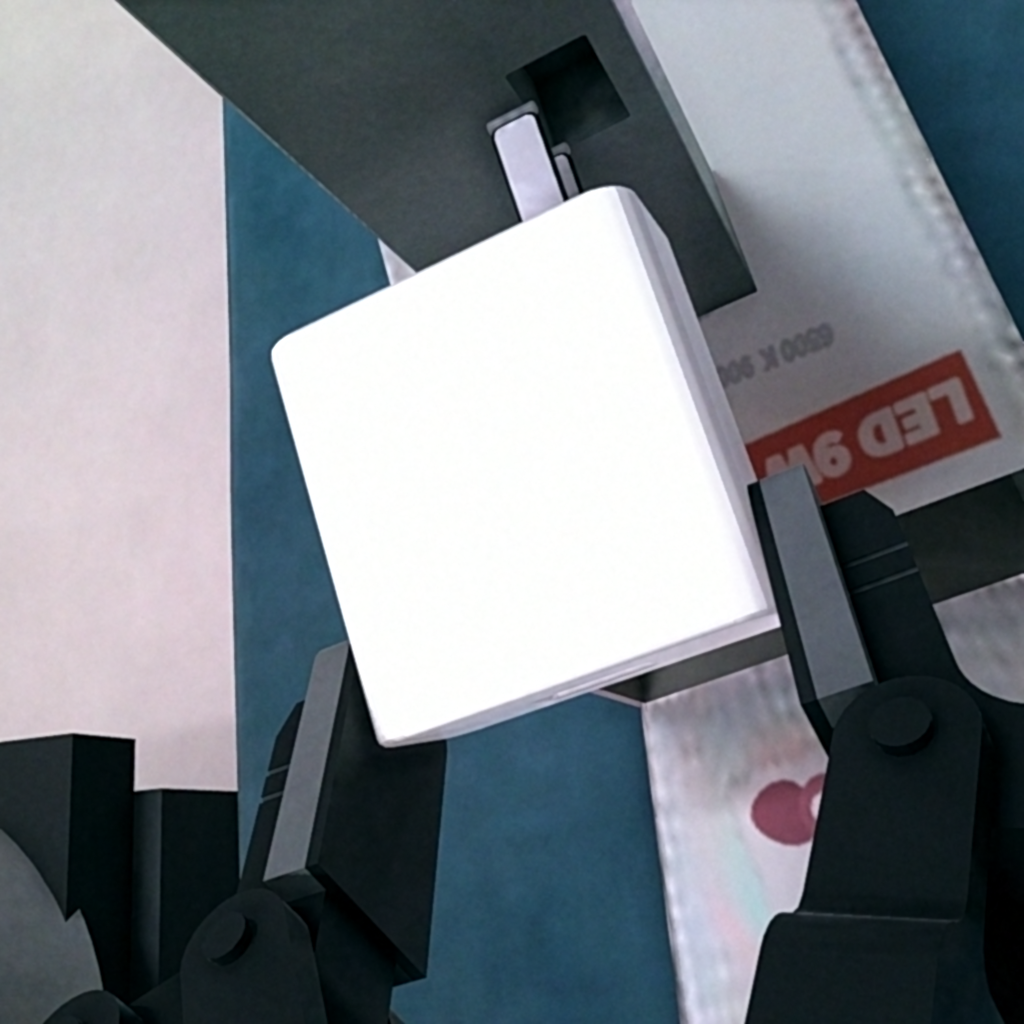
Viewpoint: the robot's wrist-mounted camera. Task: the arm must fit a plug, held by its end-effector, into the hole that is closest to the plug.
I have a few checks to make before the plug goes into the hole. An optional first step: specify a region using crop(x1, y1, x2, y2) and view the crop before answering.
crop(260, 0, 870, 610)
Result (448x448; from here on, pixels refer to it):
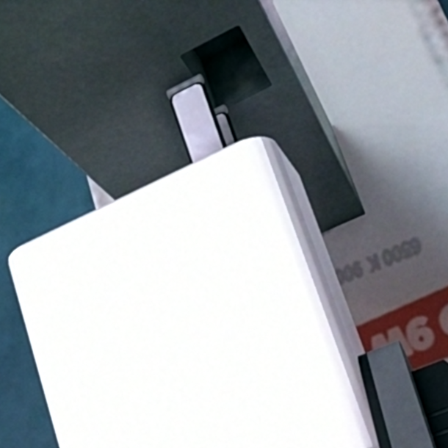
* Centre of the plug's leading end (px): (196, 98)
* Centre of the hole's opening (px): (228, 71)
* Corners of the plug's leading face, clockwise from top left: (164, 89), (199, 71), (226, 106), (194, 122)
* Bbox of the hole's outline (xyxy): [179, 24, 272, 112]
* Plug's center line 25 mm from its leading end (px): (241, 225)
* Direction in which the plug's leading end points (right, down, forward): [-0.30, -0.93, 0.23]
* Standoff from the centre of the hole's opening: 1.7 mm
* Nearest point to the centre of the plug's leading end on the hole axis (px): (230, 79)
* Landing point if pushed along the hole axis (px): (194, 90)
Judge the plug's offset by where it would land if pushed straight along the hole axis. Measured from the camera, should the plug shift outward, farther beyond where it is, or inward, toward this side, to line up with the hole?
Inward
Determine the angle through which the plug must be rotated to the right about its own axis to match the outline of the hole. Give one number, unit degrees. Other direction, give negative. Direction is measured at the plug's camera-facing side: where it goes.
0
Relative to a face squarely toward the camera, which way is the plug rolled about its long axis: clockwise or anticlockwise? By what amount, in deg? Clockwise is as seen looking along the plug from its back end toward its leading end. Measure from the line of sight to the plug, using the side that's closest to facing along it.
Anticlockwise, 11°
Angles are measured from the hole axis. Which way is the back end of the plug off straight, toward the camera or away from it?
Away from the camera, by 7°.
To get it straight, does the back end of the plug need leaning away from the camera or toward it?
Toward the camera
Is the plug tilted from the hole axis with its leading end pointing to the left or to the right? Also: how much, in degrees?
Left, 1°
